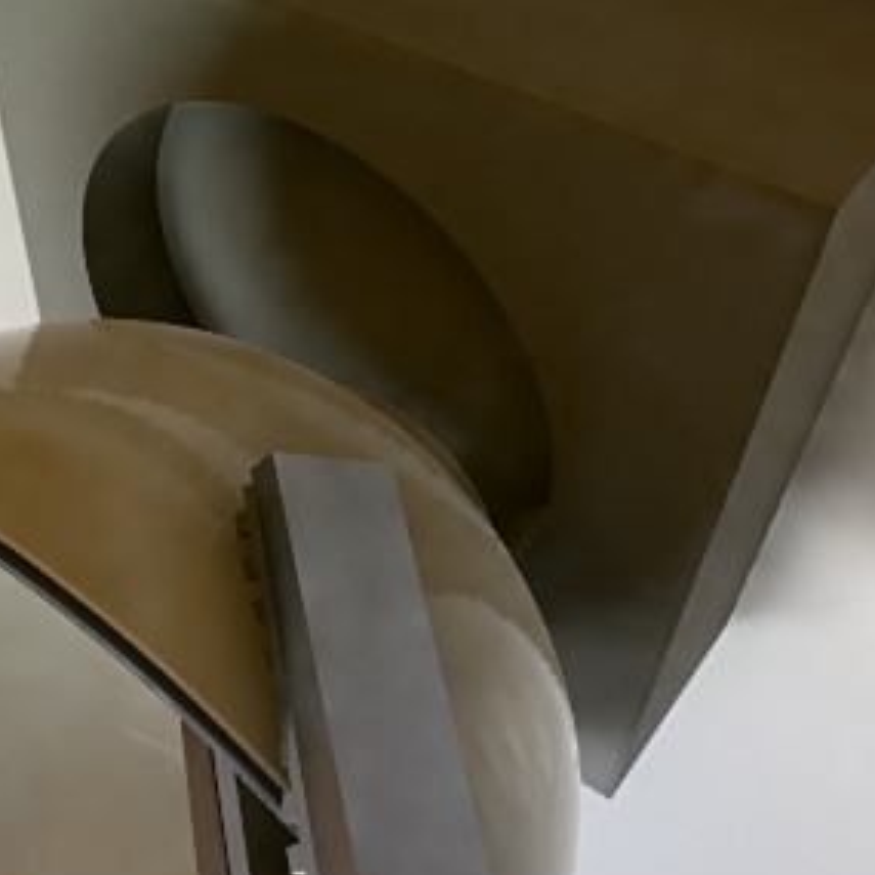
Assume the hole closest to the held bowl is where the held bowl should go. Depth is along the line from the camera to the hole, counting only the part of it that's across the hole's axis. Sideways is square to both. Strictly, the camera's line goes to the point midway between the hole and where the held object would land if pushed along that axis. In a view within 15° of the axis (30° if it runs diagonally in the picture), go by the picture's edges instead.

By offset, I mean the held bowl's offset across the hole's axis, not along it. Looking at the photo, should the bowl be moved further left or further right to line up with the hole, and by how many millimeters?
Further left, 19.8 mm

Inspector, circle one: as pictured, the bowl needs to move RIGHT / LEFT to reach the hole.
Left

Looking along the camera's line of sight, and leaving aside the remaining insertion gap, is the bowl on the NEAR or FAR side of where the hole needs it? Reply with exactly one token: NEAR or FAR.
FAR

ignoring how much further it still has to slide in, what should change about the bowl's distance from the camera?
make it closer
